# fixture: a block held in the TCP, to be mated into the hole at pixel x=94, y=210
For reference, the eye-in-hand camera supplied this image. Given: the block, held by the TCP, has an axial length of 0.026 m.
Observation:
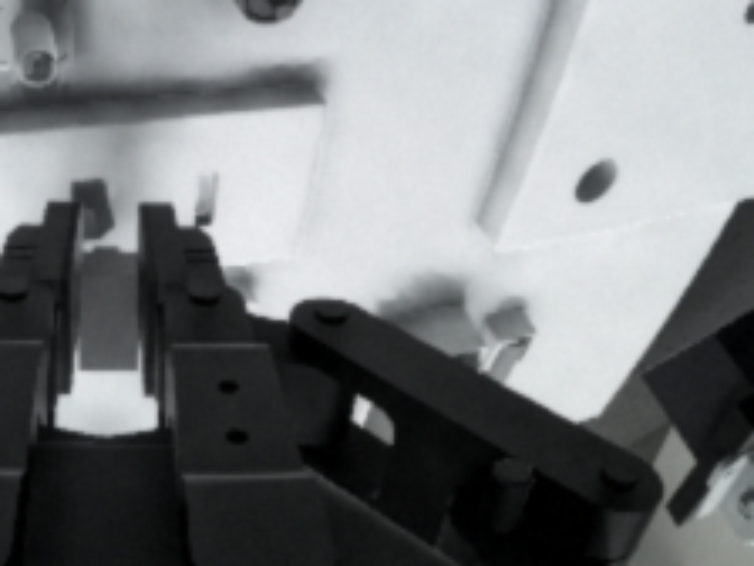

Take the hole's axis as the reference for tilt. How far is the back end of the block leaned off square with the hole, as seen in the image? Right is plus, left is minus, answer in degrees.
-5°

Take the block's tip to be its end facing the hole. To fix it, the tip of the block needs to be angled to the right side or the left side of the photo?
It needs to be angled to the left side.

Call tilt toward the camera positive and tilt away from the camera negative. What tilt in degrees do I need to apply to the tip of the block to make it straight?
+28°

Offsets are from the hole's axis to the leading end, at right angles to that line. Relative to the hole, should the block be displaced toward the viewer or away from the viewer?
Toward the viewer

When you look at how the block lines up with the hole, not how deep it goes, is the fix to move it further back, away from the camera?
No

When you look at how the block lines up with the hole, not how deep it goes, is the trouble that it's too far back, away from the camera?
Yes
